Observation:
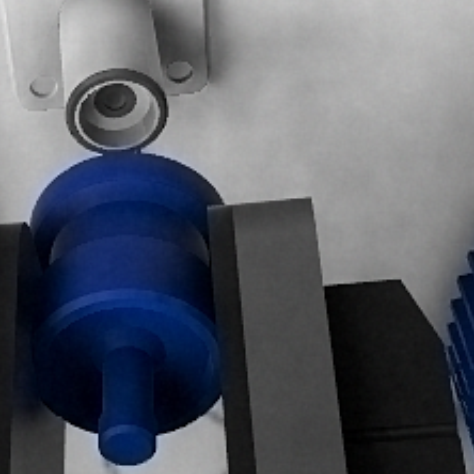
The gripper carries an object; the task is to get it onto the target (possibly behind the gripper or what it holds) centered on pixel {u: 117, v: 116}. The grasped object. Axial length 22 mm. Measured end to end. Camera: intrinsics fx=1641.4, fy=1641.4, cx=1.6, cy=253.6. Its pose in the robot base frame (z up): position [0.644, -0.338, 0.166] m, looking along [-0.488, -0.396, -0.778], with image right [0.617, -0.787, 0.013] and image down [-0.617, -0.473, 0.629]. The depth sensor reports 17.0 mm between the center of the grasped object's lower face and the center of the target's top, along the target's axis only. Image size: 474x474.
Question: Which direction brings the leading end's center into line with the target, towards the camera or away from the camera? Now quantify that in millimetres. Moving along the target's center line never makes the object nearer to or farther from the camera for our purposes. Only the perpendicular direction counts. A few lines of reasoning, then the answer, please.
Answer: Leading end at [129, 229], target at [117, 116]
Gap along the axis ≈ 17.0 mm
Pushed straight on, it lands at [114, 99]
Its miss has a component of 16.8 px towards the camera
Scale that way ≈ 10.24 px/mm
Offset = 16.8 / 10.24 = 1.6 mm
Answer: away, 1.6 mm

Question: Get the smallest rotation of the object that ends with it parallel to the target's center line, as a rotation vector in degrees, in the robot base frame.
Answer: [3, 3, 0]

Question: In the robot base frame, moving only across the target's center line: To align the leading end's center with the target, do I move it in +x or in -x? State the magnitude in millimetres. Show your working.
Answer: Move right ≈ 0.1 mm, along [0.72, -0.69, 0.00]
Move away from the camera ≈ 1.6 mm, along [-0.69, -0.72, 0.00]
x: 0.1 × 0.72 + 1.6 × -0.69 = -1.0 mm
Answer: -x, 1.0 mm

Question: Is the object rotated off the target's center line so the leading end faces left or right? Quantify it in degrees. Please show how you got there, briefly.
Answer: Leading end at [129, 229]
20 mm back along its center line: [127, 424]
If it were straight, that would be at [152, 424]
The difference has a component of 25.2 px left
At about 15.84 px/mm, that's 25.2 / 15.84 = 1.6 mm
Its rear end leans asin(1.6 / 20) = 5° that way, so its leading end points right
Answer: right, 5°

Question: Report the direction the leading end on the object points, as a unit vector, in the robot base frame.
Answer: [0.05, -0.06, -1.00]

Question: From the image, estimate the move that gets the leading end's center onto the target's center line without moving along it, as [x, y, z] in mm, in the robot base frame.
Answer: [-1.1, -1.2, 0.0]

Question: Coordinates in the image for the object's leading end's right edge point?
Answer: [230, 222]

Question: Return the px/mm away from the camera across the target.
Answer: 10.2

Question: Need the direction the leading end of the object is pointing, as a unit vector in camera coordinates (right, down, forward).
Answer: [0.07, -0.63, 0.77]

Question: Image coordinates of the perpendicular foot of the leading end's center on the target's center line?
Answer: [132, 246]
